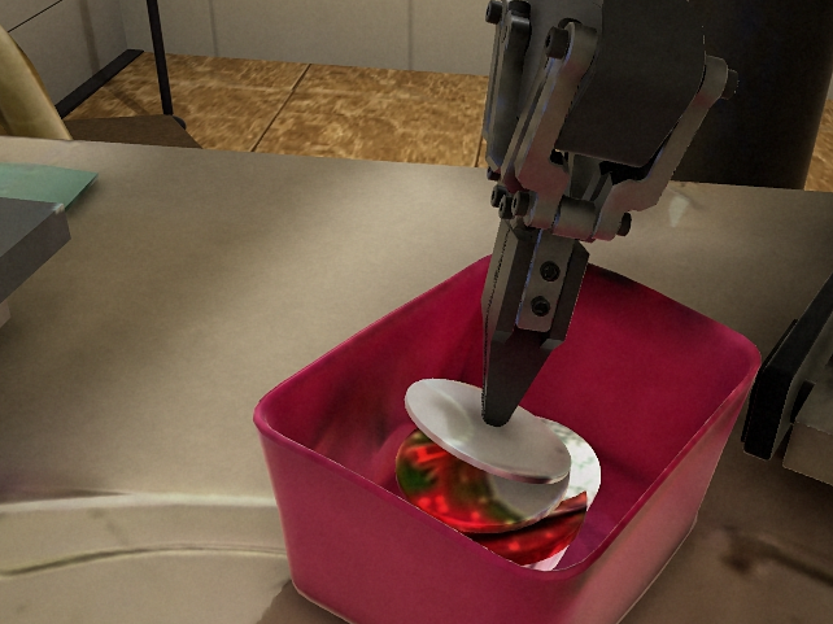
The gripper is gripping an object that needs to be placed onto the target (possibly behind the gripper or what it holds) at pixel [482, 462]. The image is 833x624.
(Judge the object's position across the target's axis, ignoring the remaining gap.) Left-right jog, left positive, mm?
1 mm

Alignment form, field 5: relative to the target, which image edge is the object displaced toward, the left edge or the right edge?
Right edge

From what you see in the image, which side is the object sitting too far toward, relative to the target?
The right

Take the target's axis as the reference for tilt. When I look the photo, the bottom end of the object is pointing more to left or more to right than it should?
left

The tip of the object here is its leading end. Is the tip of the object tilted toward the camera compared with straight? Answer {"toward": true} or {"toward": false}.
{"toward": true}

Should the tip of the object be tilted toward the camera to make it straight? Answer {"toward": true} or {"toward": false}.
{"toward": false}
